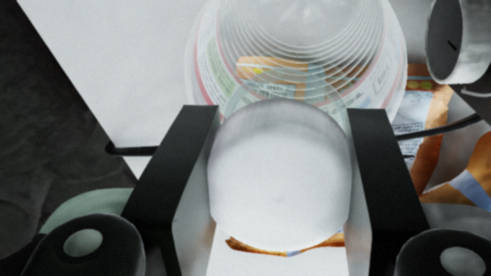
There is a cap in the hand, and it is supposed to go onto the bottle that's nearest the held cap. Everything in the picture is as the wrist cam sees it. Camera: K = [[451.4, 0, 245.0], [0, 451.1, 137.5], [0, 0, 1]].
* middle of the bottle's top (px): [285, 132]
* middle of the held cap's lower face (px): [280, 162]
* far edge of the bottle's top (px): [278, 186]
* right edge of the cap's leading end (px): [350, 170]
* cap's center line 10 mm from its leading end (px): [278, 193]
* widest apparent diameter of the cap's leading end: 141 px
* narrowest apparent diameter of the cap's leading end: 119 px
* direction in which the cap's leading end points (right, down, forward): [0.10, -0.49, 0.87]
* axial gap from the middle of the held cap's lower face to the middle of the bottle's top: 11.7 mm
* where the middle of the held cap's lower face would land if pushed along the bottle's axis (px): [283, 134]
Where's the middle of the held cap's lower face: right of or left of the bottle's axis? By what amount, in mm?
left, 0.4 mm
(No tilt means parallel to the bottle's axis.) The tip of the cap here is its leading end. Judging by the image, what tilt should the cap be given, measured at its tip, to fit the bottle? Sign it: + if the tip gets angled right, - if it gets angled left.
2°
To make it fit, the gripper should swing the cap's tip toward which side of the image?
Right
